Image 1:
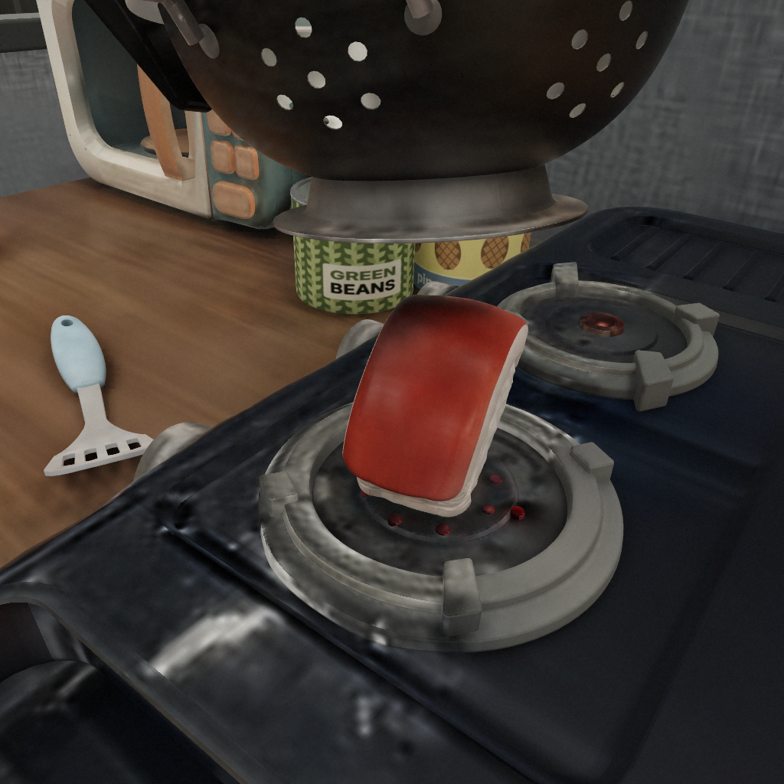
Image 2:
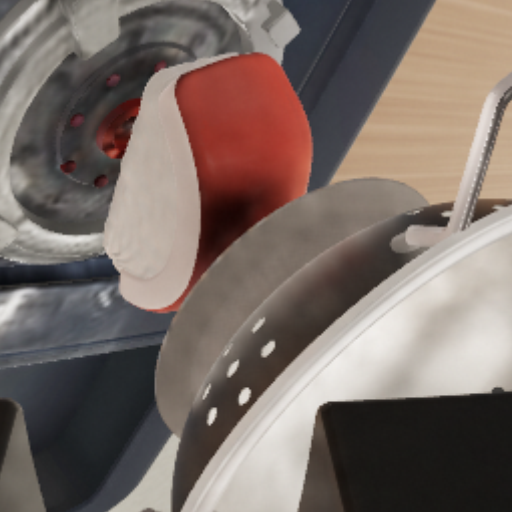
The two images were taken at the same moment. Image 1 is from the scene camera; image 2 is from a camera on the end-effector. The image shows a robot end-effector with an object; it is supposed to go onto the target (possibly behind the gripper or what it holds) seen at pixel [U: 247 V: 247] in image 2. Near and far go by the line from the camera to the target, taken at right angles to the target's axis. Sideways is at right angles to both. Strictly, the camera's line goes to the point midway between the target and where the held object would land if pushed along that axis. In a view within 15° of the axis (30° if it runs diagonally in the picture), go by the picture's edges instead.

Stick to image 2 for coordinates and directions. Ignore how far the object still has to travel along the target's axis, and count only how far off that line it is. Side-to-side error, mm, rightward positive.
-1.9 mm
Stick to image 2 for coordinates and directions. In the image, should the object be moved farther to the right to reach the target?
Yes
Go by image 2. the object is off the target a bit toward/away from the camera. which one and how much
toward, 3.5 mm
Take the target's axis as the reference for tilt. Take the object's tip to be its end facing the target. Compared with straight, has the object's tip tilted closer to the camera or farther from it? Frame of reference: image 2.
Farther from the camera.
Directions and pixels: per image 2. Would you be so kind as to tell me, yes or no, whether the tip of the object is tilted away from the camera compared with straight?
Yes
